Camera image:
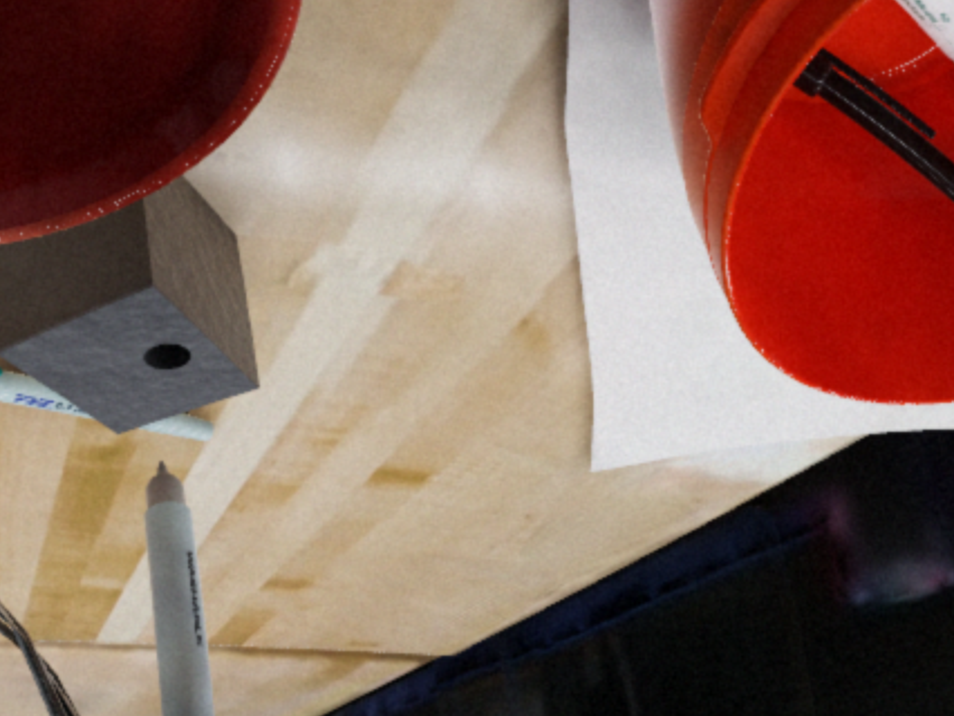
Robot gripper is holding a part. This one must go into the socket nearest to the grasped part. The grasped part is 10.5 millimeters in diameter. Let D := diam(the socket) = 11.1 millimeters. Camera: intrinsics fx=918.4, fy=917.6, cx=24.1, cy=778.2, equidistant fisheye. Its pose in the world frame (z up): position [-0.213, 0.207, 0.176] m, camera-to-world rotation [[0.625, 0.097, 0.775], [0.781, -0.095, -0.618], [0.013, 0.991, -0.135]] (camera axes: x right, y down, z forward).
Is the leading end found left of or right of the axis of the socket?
left
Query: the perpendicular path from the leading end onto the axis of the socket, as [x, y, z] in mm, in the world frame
[-0.3, 4.0, 0.0]
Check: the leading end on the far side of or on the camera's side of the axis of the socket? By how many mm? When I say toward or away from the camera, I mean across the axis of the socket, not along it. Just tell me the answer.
2 mm to the far side
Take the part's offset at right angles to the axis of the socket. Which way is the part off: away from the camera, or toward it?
away
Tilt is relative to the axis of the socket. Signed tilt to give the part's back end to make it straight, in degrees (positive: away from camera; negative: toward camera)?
+10°
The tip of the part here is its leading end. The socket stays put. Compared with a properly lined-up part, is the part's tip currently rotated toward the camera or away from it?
The tip is rotated 10° away from the camera.
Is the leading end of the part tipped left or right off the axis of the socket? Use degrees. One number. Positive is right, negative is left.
-2
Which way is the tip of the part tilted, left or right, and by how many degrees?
Left, 2 degrees
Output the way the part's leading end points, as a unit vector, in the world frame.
[0.13, -0.12, -0.98]
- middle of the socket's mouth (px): (167, 356)
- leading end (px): (161, 461)
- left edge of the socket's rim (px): (143, 358)
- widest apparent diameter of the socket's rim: 47 px
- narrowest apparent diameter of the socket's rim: 26 px
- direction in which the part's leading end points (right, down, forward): [-0.02, -0.95, 0.31]
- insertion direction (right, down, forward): [-0.01, -0.99, 0.14]
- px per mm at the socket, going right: 4.3
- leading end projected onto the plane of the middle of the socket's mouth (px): (153, 362)
